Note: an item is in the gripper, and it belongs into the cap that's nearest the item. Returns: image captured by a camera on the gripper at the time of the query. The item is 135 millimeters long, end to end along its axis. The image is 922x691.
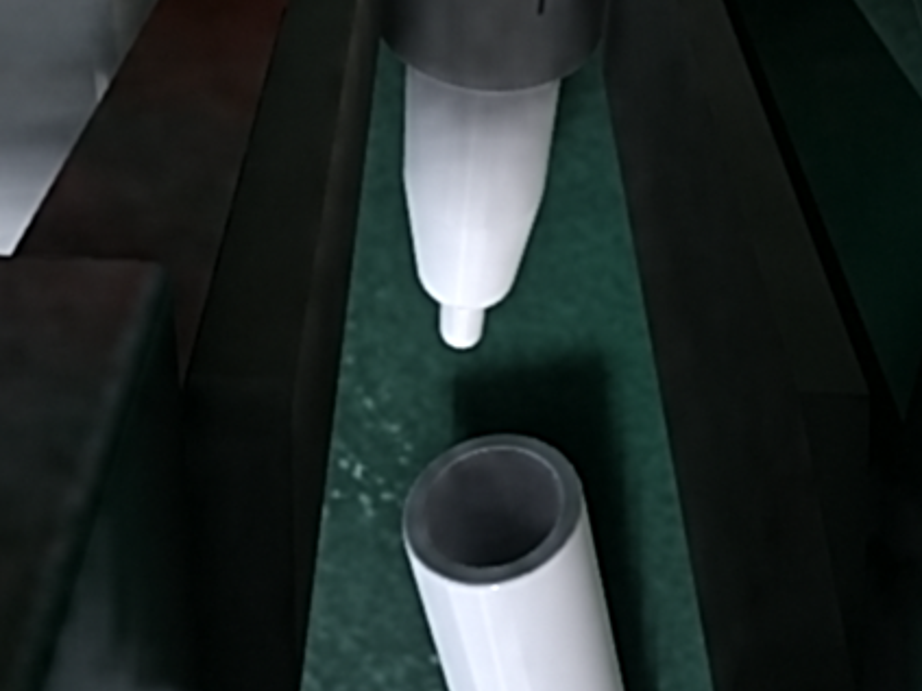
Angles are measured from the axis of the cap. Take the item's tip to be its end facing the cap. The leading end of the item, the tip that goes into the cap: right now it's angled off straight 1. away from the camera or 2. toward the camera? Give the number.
1

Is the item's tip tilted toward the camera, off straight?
No.

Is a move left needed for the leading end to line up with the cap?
yes

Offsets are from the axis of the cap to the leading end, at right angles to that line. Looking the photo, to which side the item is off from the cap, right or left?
Right

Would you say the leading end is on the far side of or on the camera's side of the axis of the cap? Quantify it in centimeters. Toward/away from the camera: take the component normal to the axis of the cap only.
0.31 cm to the far side

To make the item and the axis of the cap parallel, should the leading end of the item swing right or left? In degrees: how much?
12.0° right

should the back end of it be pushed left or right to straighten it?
left

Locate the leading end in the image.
[460, 339]

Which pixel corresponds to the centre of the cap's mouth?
[491, 504]

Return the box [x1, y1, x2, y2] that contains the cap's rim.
[423, 449, 560, 566]

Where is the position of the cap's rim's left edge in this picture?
[423, 524]

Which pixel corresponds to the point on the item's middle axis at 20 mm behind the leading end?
[476, 155]

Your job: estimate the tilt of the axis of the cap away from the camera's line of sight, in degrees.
44.2

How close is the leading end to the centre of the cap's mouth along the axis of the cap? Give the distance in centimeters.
1.36 cm

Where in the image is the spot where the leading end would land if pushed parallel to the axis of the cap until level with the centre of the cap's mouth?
[493, 472]

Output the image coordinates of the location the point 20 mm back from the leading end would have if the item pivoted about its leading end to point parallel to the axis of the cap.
[405, 120]

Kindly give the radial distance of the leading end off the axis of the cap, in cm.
0.31
